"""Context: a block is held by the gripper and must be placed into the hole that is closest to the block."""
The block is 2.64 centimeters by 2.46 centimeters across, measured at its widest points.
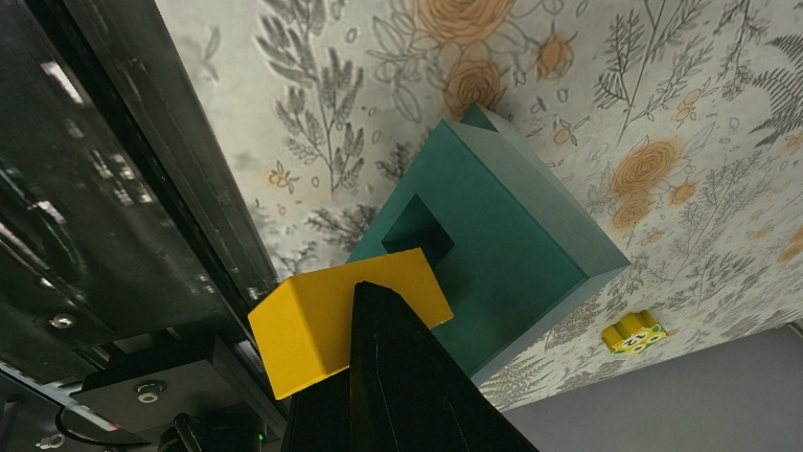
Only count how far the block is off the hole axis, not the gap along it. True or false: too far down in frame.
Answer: True
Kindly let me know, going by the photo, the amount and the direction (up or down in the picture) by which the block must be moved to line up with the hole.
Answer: Up, 18.5 mm
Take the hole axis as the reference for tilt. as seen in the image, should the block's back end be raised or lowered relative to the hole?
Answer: it should be raised.
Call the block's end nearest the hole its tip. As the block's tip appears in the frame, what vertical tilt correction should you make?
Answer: Tip tilted down
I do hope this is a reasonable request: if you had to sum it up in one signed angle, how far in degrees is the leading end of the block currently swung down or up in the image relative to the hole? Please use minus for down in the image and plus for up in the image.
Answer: +4°
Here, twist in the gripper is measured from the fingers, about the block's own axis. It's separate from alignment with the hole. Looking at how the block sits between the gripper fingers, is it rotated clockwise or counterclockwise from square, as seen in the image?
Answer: Clockwise
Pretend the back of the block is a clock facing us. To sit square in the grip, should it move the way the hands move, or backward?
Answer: It should move backward, 3°.
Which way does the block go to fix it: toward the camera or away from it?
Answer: Away from the camera, 6.1 mm.
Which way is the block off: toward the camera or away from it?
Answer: Toward the camera, 6.1 mm.
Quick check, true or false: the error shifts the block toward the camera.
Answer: True
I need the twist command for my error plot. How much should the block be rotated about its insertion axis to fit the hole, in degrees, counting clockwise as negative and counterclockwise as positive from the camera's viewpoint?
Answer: 15°
